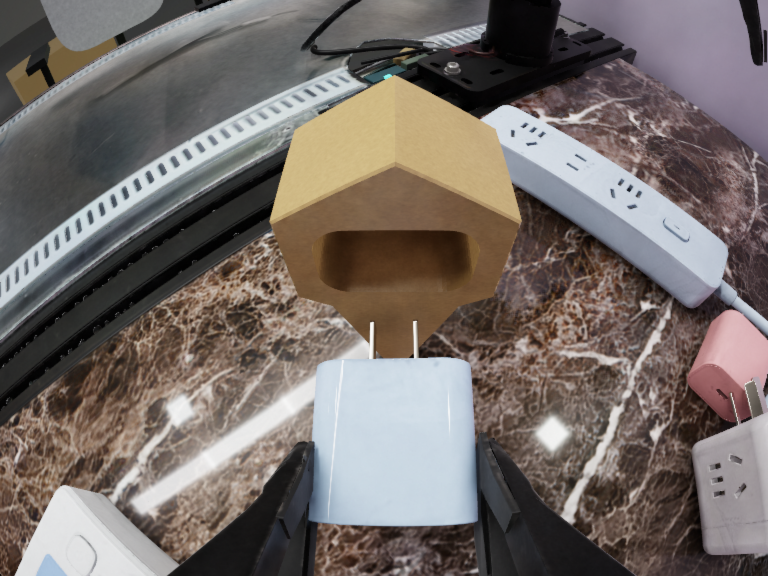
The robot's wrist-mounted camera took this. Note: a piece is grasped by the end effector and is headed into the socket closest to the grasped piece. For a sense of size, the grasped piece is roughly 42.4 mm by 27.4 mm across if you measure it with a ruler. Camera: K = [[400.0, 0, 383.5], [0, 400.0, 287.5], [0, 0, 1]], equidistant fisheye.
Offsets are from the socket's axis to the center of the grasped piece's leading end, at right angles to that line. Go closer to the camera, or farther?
Closer.
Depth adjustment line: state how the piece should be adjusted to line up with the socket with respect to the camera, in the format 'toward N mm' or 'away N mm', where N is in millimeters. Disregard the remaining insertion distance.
toward 20.6 mm
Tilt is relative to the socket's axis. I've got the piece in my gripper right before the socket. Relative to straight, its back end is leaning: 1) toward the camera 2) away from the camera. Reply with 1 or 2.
2
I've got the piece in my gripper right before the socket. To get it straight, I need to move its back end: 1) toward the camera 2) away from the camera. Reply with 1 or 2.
1
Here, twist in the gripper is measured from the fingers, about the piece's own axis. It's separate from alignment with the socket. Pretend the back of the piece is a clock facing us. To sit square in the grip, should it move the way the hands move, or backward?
It should move the way the hands move, 4°.
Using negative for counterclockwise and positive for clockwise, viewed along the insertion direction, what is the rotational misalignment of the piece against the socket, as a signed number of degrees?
-3°
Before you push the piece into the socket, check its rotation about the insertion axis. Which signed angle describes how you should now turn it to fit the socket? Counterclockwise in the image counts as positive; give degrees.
-3°
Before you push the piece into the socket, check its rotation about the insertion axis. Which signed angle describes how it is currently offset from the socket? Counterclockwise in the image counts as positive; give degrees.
+3°
